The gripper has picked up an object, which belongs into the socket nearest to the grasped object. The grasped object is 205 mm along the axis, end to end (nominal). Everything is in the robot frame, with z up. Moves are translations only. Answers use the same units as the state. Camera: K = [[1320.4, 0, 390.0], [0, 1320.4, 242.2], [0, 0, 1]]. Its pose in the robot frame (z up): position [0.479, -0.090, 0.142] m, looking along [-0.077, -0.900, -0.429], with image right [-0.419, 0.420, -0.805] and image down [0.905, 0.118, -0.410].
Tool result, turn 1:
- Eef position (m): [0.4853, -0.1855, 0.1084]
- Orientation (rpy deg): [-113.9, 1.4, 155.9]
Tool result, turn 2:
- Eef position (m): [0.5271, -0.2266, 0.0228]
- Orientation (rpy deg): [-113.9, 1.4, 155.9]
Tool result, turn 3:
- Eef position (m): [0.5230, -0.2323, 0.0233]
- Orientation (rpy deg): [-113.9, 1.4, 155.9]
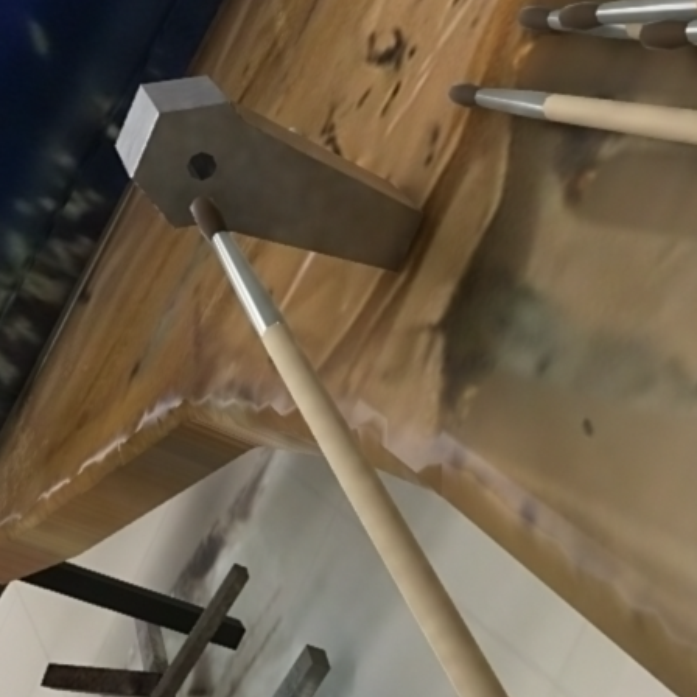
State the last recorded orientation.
[-113.9, 1.4, 155.9]

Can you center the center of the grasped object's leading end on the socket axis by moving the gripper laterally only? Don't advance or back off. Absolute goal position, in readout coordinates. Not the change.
[0.5190, -0.2313, 0.0211]
